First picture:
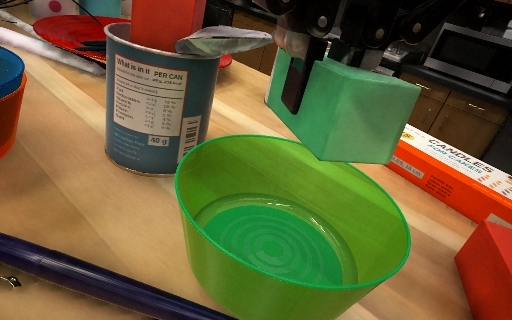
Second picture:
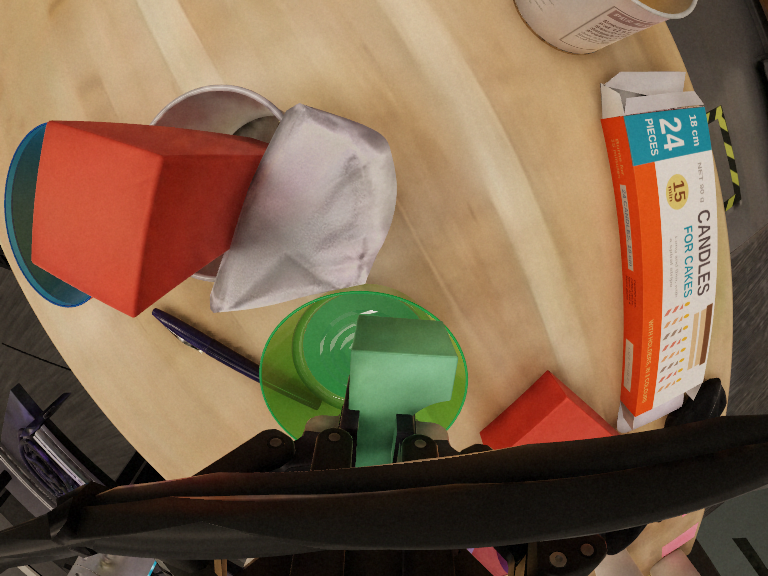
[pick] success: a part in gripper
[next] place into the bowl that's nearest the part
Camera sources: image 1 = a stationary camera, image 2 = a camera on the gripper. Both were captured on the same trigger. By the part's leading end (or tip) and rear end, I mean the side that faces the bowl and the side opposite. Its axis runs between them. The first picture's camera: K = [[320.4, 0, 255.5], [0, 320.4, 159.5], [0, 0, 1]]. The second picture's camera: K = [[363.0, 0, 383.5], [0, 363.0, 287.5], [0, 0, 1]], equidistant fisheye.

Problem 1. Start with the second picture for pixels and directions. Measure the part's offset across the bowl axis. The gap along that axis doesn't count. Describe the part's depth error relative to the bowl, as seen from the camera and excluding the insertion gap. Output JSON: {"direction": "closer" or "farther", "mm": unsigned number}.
{"direction": "closer", "mm": 19}
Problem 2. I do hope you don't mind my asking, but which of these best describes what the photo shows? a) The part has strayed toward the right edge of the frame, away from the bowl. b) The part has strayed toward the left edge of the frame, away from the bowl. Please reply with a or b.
a
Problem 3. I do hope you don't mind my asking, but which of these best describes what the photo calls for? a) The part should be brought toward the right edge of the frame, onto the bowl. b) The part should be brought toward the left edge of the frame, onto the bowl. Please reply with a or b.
b
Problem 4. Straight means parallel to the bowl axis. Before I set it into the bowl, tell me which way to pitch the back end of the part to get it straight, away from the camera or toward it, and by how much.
Away from the camera by 4°
